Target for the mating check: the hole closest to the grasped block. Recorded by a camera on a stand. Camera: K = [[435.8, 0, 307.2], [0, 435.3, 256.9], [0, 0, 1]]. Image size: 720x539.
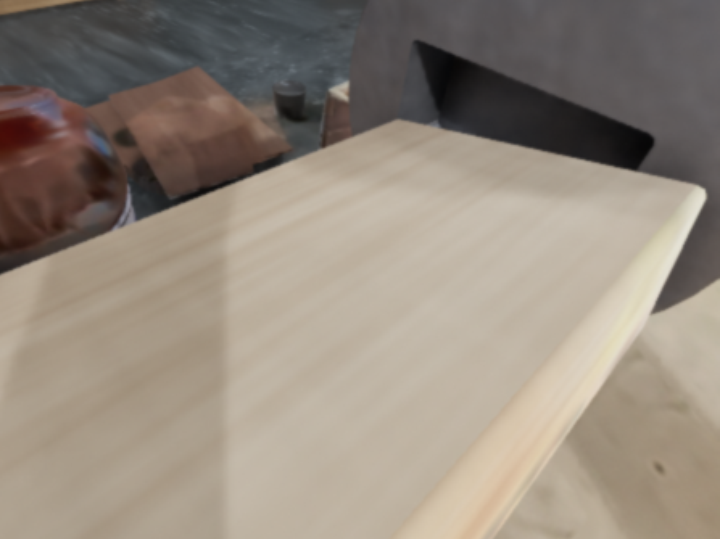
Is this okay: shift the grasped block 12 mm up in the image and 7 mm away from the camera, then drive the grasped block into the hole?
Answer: Not yet. Tilt the grasped block's back end 3.6° away from the camera, pivoting on its leading end. Roll it 12.9° clockwise, as seen from its back end. Then make that move, and slide it straight in.
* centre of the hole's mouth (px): (491, 141)
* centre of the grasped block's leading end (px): (505, 210)
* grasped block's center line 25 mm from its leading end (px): (413, 275)
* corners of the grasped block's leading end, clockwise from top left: (397, 116), (713, 184), (643, 329), (393, 224)
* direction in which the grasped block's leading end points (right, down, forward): [0.75, -0.42, 0.52]
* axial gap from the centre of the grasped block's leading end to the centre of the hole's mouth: 16 mm
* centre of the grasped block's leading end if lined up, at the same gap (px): (442, 167)
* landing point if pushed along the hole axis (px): (554, 178)
